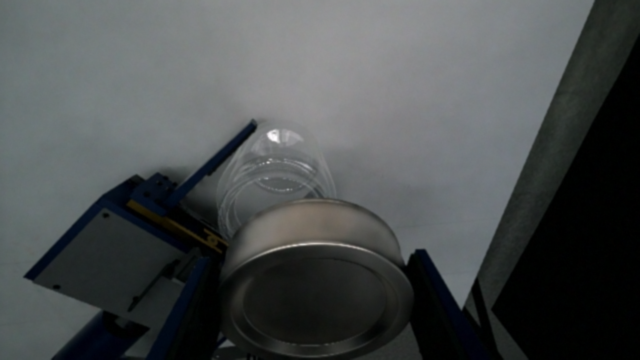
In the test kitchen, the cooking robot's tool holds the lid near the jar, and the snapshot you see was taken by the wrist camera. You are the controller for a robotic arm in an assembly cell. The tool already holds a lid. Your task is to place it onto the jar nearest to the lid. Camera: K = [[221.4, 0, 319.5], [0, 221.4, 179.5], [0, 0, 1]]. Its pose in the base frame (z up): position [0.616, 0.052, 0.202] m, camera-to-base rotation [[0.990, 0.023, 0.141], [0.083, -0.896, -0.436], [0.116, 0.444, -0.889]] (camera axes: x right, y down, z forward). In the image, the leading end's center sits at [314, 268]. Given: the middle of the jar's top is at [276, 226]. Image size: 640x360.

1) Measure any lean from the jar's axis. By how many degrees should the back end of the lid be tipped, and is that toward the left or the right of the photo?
4.2°, toward the right.

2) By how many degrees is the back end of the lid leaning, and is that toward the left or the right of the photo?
4.2°, toward the left.

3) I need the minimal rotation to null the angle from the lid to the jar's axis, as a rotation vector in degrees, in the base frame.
[-2, 4, 0]

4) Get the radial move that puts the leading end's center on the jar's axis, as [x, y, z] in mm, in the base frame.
[-17.8, -1.4, 0.0]

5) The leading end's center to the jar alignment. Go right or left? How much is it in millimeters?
left, 17.8 mm

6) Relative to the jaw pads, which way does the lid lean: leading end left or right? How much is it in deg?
left, 0.1°
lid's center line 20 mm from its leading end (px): [315, 315]
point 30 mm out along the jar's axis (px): [272, 270]
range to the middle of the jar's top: 12.5 cm
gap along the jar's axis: 30.7 mm
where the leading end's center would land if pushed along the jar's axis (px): [309, 224]
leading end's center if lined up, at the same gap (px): [272, 272]
